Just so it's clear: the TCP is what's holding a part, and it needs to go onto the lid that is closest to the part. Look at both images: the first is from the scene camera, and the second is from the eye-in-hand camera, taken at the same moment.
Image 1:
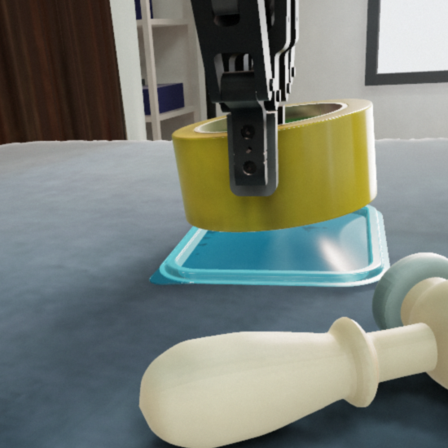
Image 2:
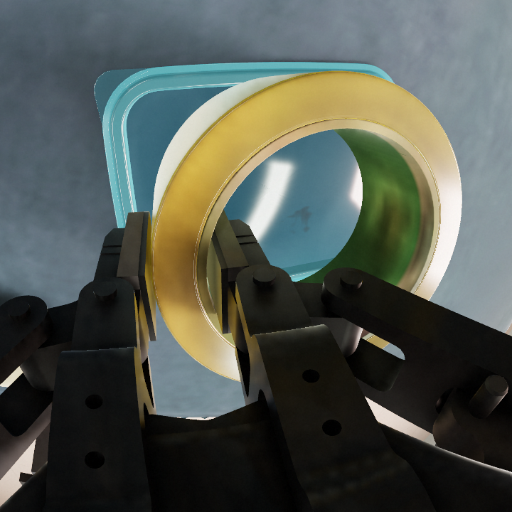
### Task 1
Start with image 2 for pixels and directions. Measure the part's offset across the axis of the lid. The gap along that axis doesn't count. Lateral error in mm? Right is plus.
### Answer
-1.3 mm
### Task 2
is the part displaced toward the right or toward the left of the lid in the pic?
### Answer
toward the left
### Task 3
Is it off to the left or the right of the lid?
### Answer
left
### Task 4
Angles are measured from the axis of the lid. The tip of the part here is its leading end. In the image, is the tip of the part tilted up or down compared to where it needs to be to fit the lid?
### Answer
down
